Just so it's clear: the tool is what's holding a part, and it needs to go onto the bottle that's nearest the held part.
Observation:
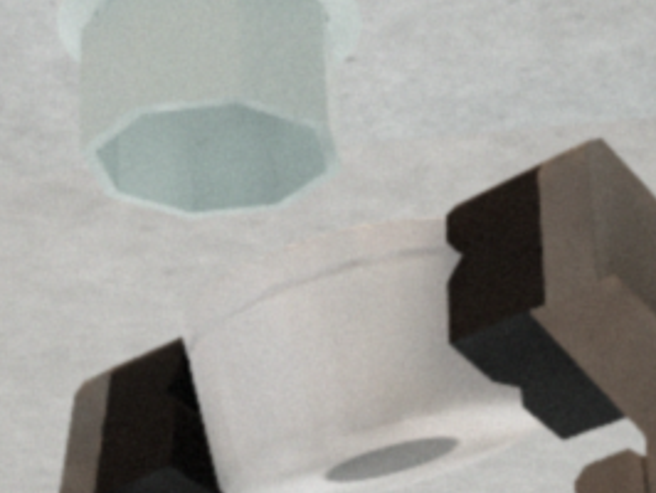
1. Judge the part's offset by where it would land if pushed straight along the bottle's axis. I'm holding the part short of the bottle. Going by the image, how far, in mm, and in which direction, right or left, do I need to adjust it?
12.1 mm, left
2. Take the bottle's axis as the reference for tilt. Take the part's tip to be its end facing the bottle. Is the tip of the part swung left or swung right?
It's swung left.
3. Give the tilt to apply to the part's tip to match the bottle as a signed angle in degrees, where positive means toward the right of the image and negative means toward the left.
+11.7°
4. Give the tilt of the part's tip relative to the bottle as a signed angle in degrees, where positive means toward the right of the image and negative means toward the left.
-11.7°
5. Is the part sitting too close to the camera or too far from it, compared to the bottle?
Too close
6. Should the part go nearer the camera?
No
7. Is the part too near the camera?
Yes
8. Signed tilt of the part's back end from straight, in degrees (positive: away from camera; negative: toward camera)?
+5.3°
